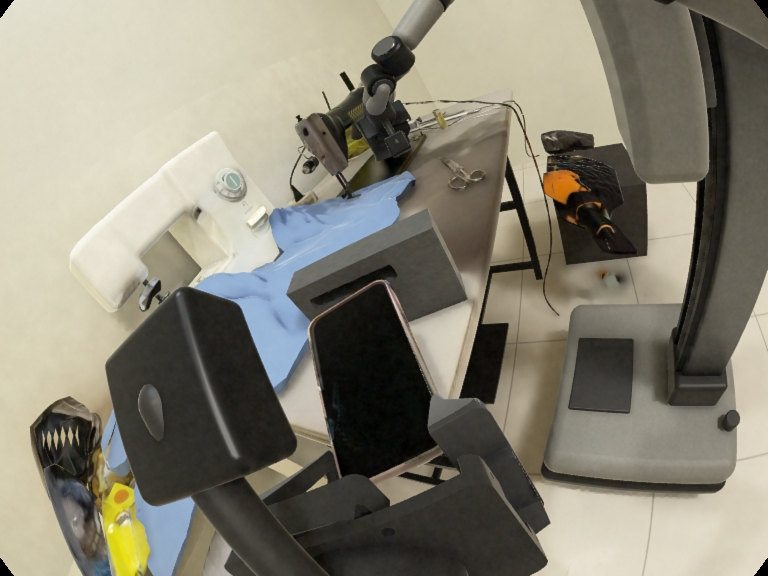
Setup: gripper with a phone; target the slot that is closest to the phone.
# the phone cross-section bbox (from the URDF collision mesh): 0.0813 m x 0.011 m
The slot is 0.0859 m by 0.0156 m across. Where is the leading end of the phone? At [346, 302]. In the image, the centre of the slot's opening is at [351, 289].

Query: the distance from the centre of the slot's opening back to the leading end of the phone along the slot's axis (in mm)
17 mm

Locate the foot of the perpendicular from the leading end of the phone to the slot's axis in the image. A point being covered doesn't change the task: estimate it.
[350, 301]

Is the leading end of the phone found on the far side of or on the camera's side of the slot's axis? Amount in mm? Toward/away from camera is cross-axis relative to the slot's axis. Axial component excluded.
far side, 1 mm

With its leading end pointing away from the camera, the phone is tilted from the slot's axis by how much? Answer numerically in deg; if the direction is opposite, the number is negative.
3

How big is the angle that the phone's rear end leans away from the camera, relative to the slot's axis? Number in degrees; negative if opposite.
-3

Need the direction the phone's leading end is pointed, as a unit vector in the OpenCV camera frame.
[-0.26, -0.60, 0.76]

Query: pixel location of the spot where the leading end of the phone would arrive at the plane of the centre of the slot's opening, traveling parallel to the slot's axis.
[348, 289]

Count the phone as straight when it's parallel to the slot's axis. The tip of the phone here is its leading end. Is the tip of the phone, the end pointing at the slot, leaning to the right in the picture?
No

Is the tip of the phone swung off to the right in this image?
No.

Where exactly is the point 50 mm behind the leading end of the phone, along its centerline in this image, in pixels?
[359, 345]

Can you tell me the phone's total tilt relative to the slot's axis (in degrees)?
16°
